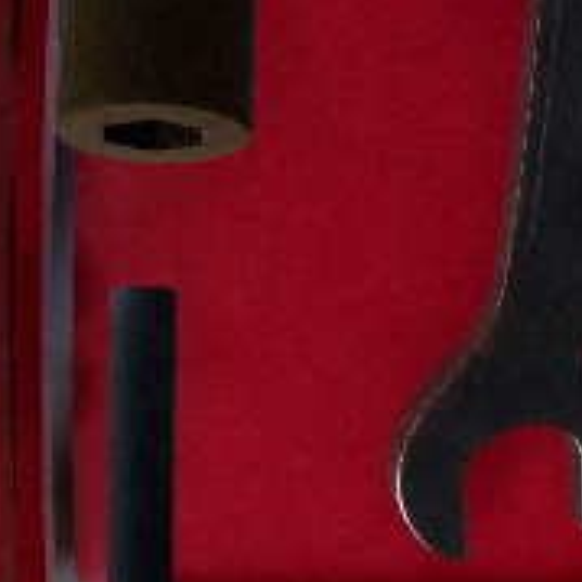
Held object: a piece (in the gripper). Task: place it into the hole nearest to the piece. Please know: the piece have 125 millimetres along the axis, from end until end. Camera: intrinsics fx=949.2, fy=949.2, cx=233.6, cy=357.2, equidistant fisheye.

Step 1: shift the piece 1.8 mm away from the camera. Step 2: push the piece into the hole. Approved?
Yes. It's already straight, so go ahead.
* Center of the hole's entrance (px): (152, 136)
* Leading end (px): (143, 290)
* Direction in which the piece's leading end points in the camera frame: [0.00, -1.00, 0.06]
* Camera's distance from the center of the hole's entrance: 8.3 cm
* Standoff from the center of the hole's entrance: 13.9 mm
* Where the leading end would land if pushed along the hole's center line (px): (150, 129)
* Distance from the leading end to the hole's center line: 1.8 mm
